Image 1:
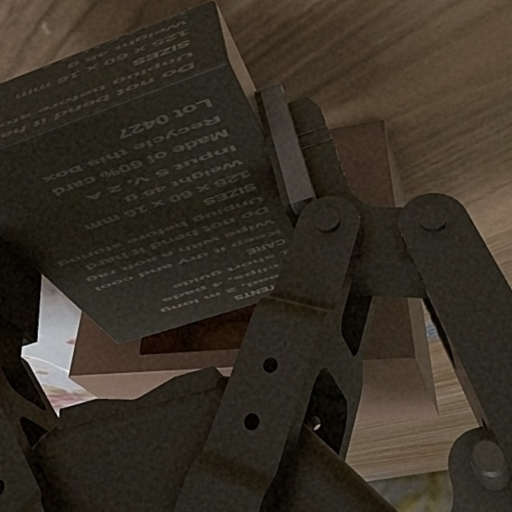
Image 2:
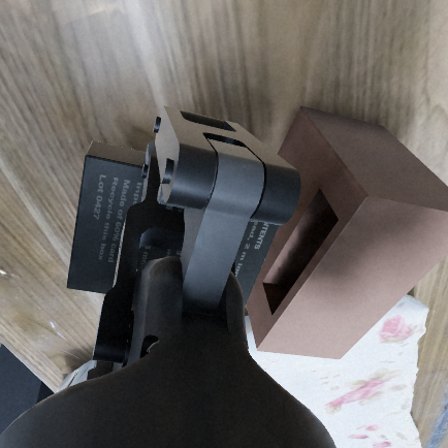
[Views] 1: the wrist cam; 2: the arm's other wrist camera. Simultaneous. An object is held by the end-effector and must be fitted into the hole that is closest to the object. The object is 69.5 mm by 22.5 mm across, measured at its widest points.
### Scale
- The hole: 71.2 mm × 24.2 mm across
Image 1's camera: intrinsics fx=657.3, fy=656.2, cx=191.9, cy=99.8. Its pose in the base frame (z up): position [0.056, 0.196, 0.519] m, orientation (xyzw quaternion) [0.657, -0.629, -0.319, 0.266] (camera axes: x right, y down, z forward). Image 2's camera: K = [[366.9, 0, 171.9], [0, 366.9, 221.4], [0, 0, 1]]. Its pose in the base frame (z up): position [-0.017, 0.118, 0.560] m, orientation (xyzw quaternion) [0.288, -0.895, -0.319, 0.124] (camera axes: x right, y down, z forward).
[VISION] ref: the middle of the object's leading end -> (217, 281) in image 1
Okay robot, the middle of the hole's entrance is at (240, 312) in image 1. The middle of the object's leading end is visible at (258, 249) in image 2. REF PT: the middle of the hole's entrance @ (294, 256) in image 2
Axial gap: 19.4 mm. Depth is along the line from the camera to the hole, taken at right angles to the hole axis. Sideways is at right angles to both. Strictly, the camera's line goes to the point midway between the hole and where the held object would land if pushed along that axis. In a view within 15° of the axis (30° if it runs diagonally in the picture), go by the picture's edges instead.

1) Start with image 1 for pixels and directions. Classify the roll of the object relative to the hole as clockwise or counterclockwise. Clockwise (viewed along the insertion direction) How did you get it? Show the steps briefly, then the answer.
Across its leading end, its midline runs from (116, 312) to (324, 248)
Matched to the hole, that would run from (118, 291) to (328, 270)
So it's rolled about 12° counterclockwise
=> Counterclockwise
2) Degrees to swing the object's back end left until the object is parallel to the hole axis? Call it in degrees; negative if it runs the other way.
1
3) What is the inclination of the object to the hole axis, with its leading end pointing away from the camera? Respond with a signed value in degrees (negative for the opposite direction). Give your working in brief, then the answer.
Leading end at (217, 281)
50 mm back along its center line: (151, 191)
If it were straight, that would be at (150, 195)
The difference has a component of 2.7 px away from the camera
At about 2.82 px/mm, that's 2.7 / 2.82 = 1.0 mm
Its back end leans asin(1.0 / 50) = 1° that way, so its leading end points towards the camera
=> -1
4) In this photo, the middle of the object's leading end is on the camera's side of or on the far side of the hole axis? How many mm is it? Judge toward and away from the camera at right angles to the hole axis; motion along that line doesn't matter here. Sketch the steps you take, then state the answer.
Image 1: leading end at (217, 281), hole at (240, 312)
Image 2: leading end at (258, 249), hole at (294, 256)
Let g be the gap along the axis, d the offset away from image 1's camera, and s the offset to the right in image 1
s ≈ 0.3 mm
In image 1 it looks 11.5 mm out along the axis: 0.51 g + 0.86 d = 11.5
In image 2 it looks 17.9 mm out along the axis: 0.87 g + 0.49 d - 0.03 s = 17.9
Solving: g = 19.6 mm, d = 1.7 mm
=> 1.7 mm to the far side
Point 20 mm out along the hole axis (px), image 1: (219, 285)
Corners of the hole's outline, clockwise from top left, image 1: (148, 287), (346, 267), (351, 341), (138, 355)
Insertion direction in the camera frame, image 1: [0.38, 0.63, 0.68]
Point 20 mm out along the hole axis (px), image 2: (258, 250)
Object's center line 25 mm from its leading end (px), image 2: (212, 241)
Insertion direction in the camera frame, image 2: [0.97, 0.16, 0.18]
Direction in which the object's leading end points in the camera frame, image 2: [0.97, 0.18, 0.16]
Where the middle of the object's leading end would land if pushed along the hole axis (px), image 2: (292, 255)
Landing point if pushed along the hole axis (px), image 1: (237, 307)
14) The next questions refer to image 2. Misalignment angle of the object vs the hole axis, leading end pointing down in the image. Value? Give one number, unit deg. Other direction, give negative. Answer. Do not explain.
1
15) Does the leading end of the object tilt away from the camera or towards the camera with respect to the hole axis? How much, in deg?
1° towards
